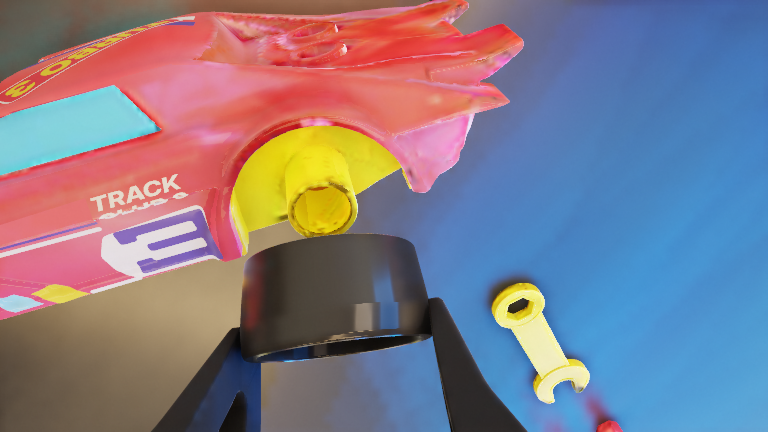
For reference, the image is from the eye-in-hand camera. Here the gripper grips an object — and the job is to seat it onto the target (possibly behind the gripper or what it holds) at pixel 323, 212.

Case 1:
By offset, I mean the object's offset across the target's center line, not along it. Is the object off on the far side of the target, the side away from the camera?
Yes
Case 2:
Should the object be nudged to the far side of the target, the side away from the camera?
No
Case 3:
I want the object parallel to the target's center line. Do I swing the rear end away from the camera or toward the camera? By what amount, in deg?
Toward, 37°
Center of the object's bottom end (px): (331, 259)
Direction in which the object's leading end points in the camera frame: [-0.13, -0.94, 0.32]
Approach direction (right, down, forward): [-0.19, -0.54, 0.82]
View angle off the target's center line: 33°
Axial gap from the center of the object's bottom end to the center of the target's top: 17.7 mm
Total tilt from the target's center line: 37°
